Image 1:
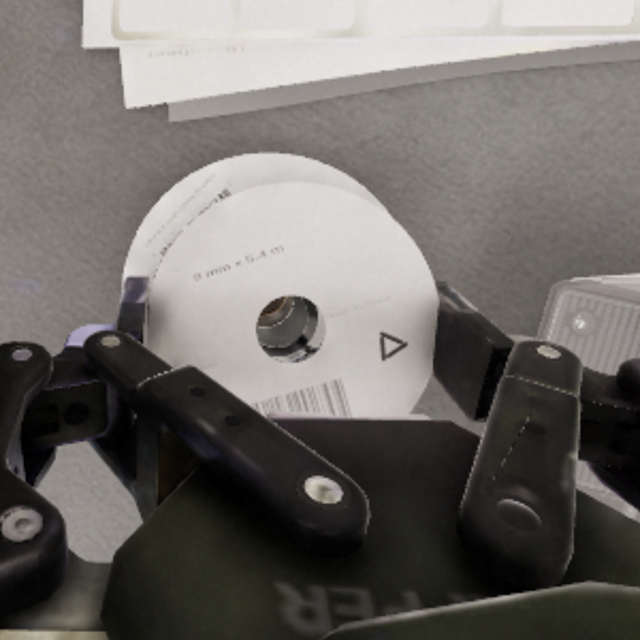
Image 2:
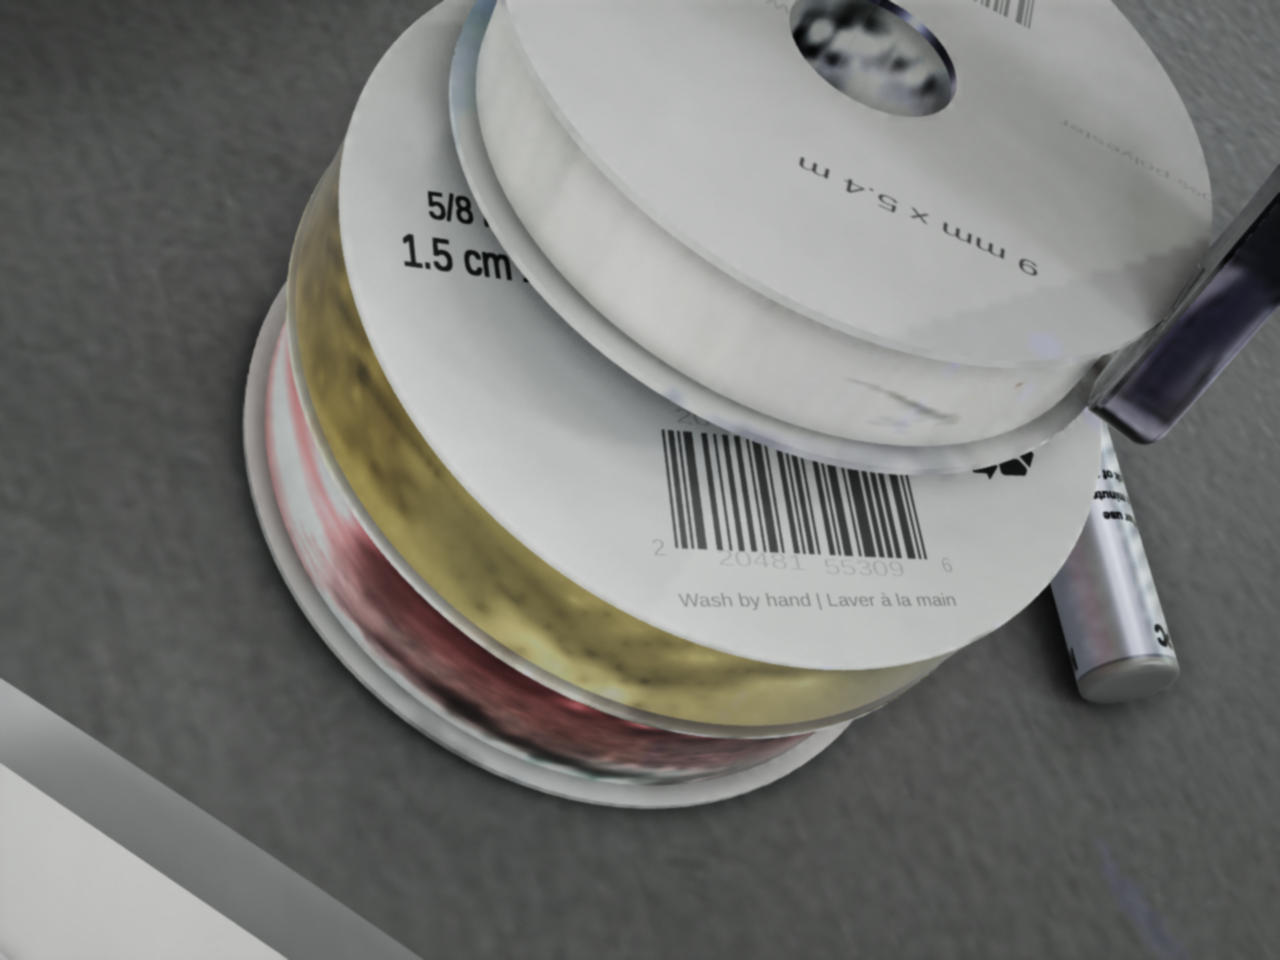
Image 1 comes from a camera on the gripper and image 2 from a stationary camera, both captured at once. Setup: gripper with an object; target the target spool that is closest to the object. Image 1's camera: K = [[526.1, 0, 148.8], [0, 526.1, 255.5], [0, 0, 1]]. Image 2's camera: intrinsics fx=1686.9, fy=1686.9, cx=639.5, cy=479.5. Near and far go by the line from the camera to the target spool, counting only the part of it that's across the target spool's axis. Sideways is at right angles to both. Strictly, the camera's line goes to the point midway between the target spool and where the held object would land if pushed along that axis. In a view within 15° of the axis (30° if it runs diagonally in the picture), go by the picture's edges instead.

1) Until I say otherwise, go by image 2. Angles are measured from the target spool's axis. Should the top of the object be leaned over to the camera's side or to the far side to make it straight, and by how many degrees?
To the camera's side, 3 degrees.
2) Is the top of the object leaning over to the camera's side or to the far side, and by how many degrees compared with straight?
To the far side, 3 degrees.
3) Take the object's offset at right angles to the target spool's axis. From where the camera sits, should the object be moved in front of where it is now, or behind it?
in front
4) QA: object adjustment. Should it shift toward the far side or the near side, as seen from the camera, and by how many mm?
Near side, 4 mm
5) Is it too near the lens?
No
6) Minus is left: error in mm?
-3 mm
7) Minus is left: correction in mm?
3 mm
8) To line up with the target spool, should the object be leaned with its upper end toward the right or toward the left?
Its upper end should be leaned toward the right.
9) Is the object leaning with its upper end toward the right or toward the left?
Its upper end is leaning toward the left.
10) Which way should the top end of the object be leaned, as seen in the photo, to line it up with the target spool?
Right
